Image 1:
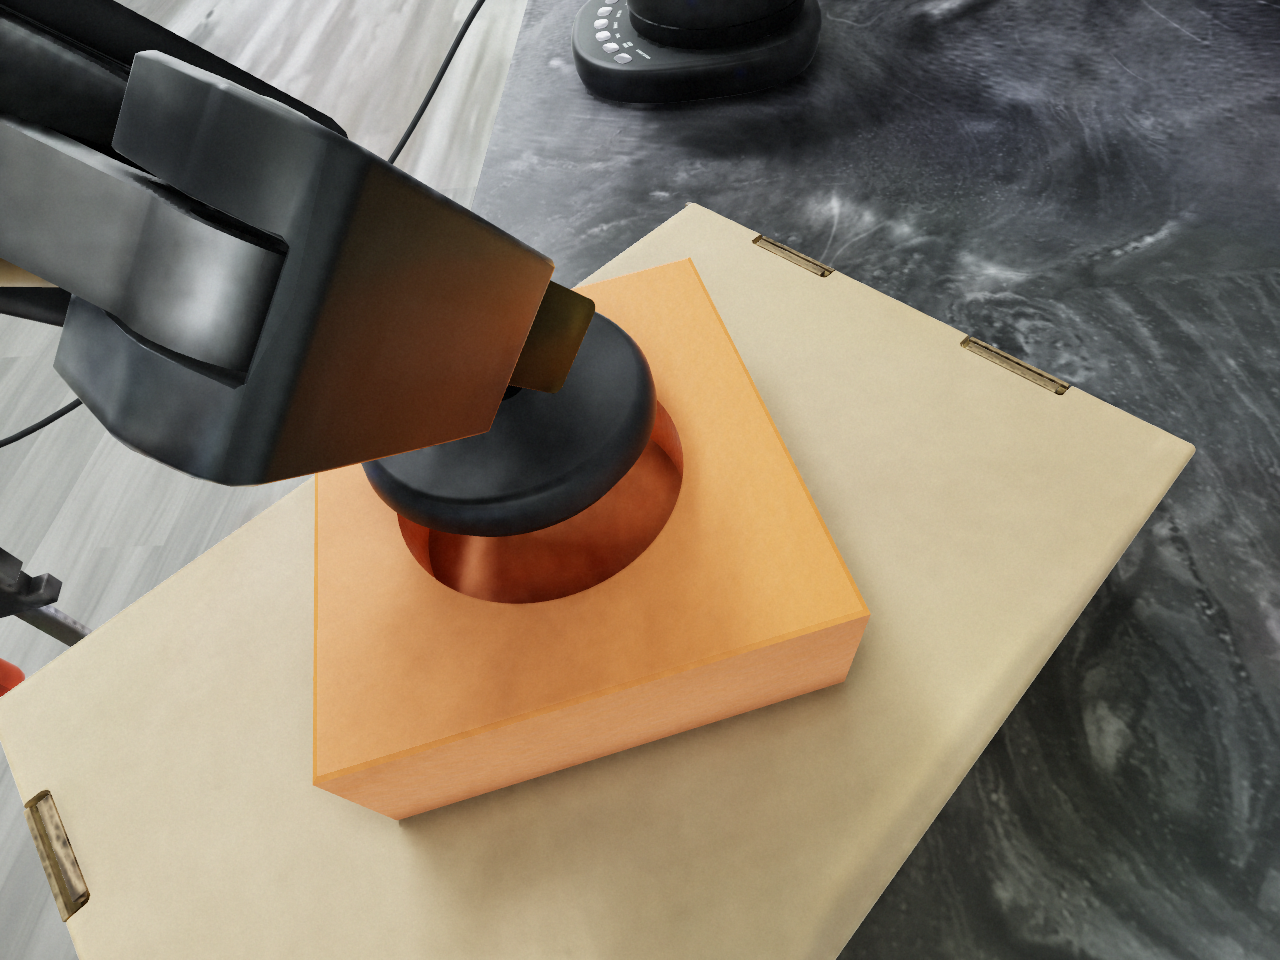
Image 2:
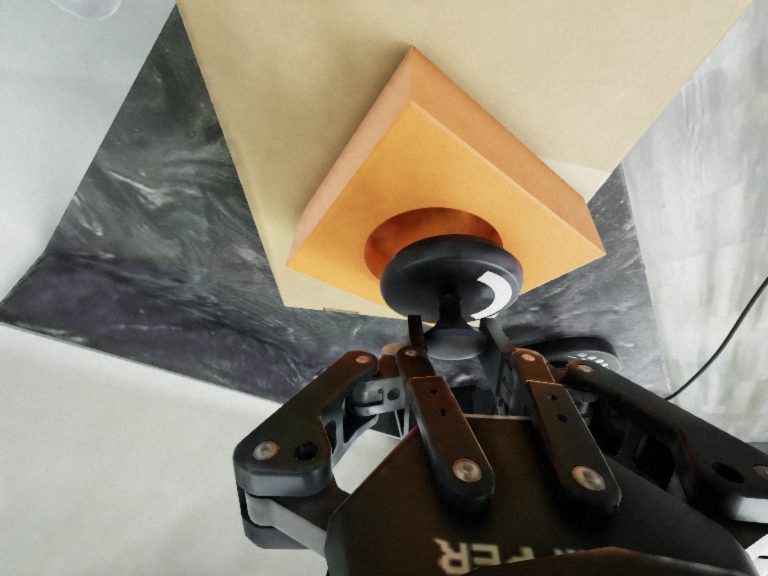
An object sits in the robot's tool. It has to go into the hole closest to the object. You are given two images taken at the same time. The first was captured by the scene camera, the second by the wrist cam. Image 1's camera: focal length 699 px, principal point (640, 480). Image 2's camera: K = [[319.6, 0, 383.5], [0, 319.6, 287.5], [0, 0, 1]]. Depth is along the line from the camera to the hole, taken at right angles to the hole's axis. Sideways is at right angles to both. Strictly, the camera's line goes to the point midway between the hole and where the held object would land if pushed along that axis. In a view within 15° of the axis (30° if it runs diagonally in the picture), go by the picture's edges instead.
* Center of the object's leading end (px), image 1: (515, 430)
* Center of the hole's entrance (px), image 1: (538, 469)
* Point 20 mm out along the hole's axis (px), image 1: (519, 422)
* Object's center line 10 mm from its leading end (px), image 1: (506, 403)
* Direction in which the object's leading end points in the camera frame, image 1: [0.09, 0.61, 0.78]
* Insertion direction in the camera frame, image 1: [0.11, 0.56, 0.82]
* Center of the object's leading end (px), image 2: (447, 272)
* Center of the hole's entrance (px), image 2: (431, 259)
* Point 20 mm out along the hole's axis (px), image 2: (431, 288)
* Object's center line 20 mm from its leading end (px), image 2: (450, 304)
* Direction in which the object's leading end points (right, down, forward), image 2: [0.05, -0.86, 0.50]
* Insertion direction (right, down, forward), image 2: [0.07, -0.83, 0.55]
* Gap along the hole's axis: 6.9 mm
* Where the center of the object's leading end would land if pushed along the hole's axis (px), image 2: (447, 263)
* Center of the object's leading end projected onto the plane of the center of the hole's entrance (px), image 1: (522, 446)
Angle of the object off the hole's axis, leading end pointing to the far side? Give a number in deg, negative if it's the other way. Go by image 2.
-3
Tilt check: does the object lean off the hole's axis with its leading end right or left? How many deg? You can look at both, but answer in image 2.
1° left
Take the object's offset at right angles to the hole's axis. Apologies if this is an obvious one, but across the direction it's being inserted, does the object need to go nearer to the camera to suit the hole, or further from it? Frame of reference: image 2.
nearer
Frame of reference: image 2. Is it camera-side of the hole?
No.
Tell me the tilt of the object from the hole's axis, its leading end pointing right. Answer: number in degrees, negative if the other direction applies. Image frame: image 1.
-2
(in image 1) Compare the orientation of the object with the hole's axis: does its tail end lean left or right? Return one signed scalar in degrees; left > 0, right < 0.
-2
